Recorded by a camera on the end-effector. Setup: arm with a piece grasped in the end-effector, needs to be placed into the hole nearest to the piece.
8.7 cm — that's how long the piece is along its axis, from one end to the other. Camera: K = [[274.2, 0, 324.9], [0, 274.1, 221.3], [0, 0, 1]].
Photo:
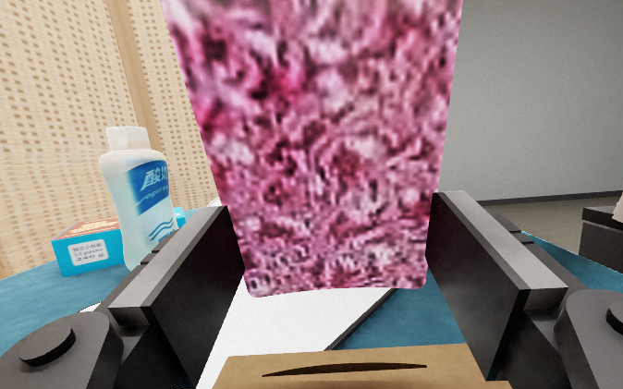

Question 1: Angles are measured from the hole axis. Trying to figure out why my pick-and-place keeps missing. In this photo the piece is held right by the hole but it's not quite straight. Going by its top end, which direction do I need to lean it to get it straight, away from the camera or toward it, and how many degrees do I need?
Away from the camera, 16°

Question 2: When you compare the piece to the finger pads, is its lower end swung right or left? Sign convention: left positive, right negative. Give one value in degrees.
0
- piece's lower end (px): (336, 291)
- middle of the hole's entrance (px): (343, 367)
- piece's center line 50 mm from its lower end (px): (323, 132)
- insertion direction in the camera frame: [0.08, 0.97, 0.24]
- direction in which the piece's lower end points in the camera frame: [0.08, 0.86, 0.50]
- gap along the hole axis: 29.5 mm
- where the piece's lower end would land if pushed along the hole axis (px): (342, 368)
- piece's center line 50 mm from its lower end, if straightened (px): (323, 128)
